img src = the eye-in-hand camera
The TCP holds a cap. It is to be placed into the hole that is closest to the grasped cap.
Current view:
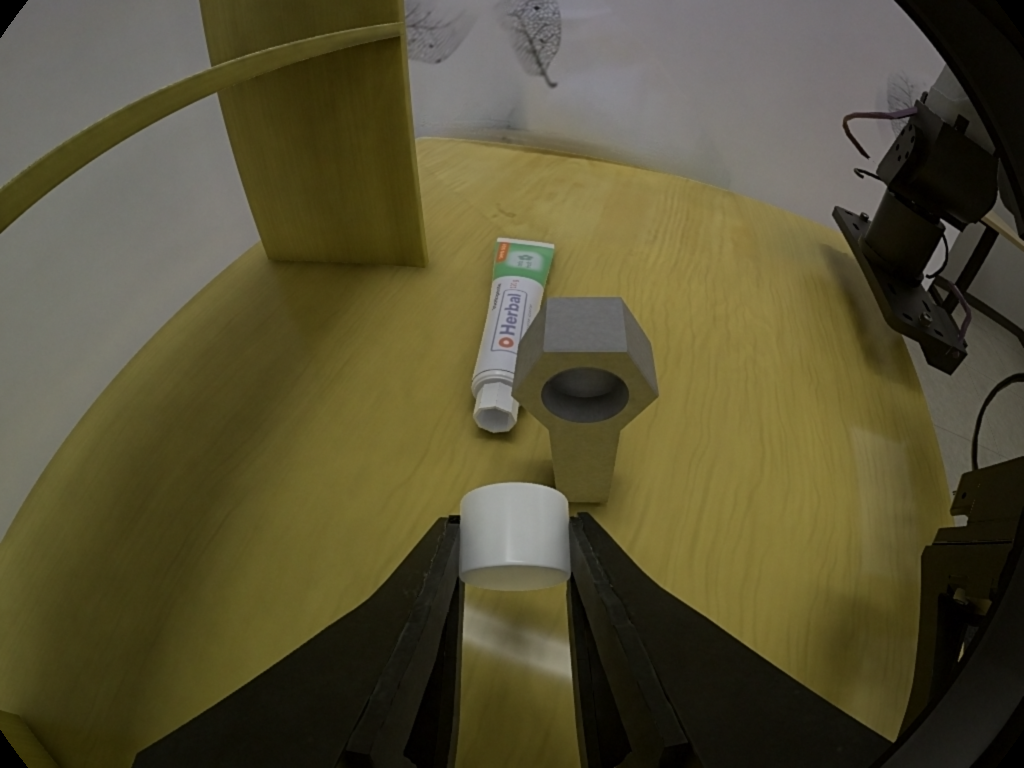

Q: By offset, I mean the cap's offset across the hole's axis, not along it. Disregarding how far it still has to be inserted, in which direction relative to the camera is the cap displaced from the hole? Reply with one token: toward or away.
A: toward
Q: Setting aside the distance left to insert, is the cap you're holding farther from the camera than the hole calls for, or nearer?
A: Nearer
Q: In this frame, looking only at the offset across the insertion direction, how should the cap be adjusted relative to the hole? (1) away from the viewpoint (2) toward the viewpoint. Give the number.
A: 1
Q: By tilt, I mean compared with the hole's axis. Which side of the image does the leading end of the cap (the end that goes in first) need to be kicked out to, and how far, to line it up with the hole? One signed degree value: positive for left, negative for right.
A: -6°
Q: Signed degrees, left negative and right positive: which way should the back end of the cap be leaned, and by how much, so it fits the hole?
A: -6°
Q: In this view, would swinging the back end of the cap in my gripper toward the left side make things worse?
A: No
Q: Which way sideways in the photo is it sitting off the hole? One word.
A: left
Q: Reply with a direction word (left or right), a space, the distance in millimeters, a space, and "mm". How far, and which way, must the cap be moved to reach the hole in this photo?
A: right 17 mm
